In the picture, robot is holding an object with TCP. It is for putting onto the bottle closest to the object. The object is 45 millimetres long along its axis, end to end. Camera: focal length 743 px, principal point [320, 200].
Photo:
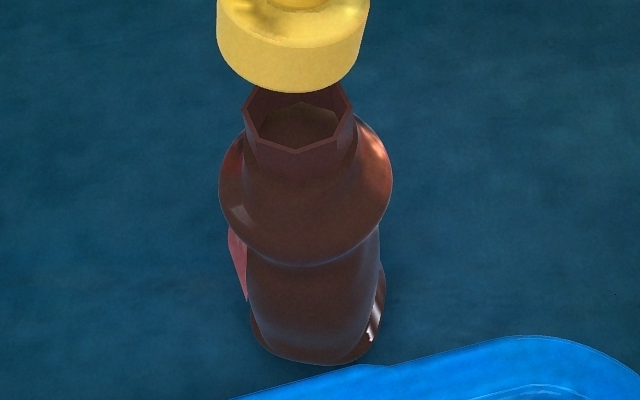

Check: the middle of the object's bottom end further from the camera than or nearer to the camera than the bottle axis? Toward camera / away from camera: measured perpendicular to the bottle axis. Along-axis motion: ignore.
further
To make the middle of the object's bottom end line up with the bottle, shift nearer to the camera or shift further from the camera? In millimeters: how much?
nearer, 5.7 mm
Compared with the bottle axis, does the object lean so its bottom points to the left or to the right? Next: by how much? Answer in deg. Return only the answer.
left, 10°
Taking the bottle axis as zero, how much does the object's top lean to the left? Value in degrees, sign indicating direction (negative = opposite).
-10
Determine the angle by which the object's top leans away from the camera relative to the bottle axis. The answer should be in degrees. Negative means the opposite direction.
+1
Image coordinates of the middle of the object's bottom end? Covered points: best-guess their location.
[288, 41]
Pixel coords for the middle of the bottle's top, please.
[297, 107]
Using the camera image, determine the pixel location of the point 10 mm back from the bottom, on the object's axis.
[291, 11]
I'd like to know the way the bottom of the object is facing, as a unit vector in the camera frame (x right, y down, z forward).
[-0.13, 0.53, 0.84]
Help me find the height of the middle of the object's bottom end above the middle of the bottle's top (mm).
19.4 mm
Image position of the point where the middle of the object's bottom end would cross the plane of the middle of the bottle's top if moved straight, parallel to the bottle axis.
[293, 90]
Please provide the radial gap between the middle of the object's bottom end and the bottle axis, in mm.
5.7 mm
